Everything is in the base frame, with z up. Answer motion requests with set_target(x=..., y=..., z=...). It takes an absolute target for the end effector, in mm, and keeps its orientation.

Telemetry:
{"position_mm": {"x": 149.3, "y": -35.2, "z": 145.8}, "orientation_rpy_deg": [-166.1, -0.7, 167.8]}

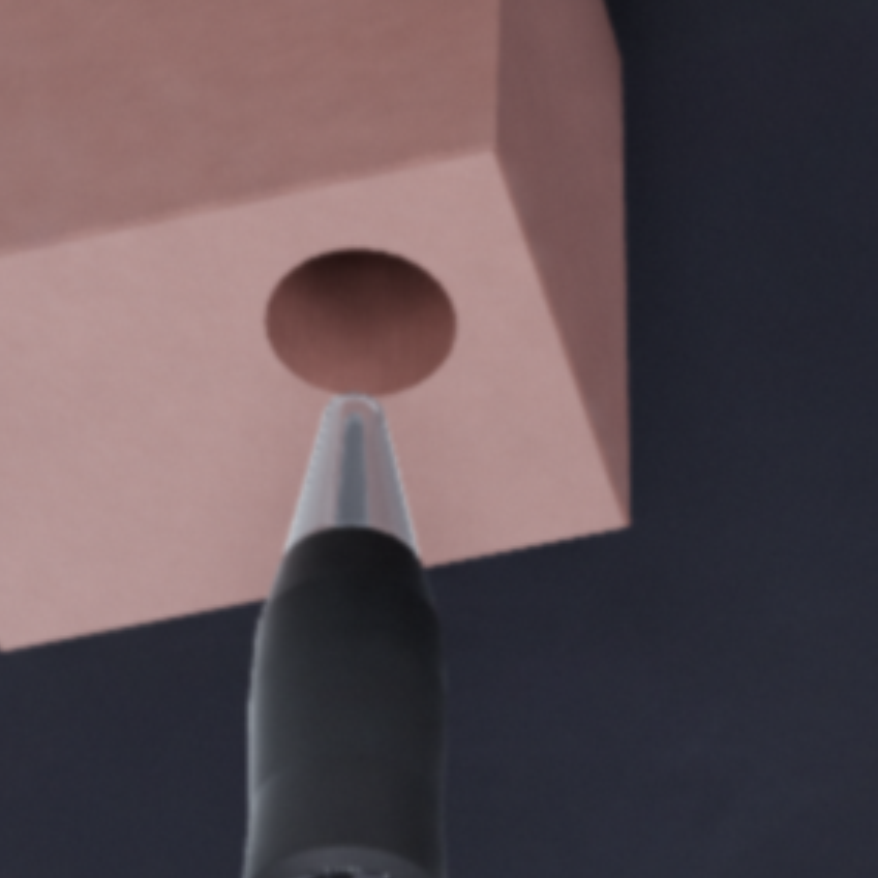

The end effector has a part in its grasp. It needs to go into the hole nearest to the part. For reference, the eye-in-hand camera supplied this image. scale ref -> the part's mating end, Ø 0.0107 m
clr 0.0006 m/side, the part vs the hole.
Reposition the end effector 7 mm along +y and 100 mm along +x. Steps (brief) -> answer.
Now at {"x": 149.3, "y": -35.2, "z": 145.8}
Move by {"x": 100.0, "y": 7.0, "z": 0.0}
x: 149.3 + 100.0 = 249.3
y: -35.2 + 7.0 = -28.2
z: 145.8 + 0.0 = 145.8
Answer: set_target(x=249.3, y=-28.2, z=145.8)
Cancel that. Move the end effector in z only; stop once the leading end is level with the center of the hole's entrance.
set_target(x=149.3, y=-35.2, z=131.2)
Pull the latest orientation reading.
[-166.1, -0.7, 167.8]
